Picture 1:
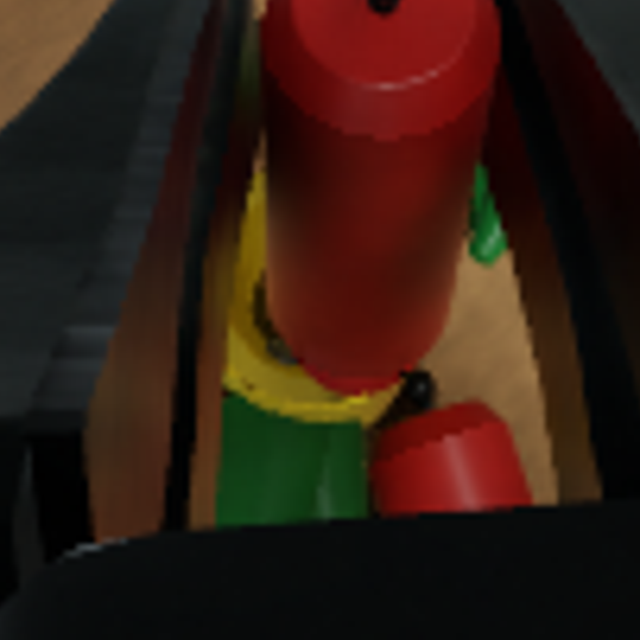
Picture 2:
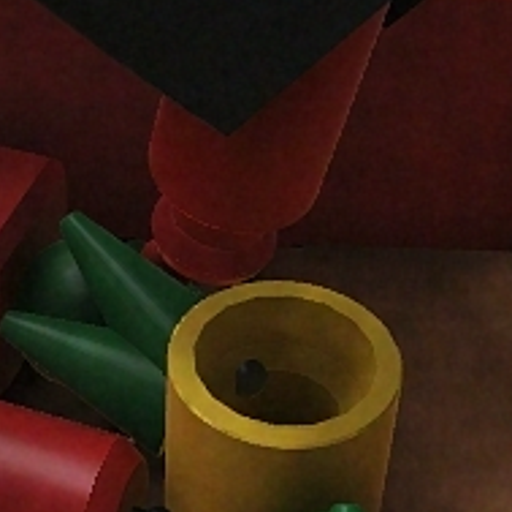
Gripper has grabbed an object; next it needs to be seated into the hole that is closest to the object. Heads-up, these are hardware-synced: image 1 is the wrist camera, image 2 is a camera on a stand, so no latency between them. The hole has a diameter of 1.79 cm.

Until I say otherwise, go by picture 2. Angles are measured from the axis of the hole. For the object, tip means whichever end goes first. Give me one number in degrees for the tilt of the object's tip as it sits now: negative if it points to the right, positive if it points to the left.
+11°
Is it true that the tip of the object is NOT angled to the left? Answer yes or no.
no
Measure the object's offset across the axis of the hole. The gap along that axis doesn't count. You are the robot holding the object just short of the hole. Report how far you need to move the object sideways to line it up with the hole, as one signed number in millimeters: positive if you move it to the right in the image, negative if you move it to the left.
+8.2 mm
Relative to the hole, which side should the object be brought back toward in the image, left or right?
Right
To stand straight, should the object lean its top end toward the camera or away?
away
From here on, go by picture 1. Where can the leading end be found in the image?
(354, 333)
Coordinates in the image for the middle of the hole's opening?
(313, 277)
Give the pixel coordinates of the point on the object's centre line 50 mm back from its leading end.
(381, 28)
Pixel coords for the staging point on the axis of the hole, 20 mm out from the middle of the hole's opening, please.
(319, 228)
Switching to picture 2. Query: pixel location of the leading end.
(210, 242)
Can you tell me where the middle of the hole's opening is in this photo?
(285, 357)
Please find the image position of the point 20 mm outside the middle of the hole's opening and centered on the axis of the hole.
(299, 204)
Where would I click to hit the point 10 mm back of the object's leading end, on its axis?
(233, 169)
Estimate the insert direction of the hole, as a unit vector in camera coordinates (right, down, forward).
[0.00, 0.76, 0.65]
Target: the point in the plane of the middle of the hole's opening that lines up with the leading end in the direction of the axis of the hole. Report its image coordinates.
(205, 344)
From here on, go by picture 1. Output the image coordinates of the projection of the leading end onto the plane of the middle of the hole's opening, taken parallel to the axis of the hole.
(348, 359)
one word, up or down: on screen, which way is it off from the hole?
down
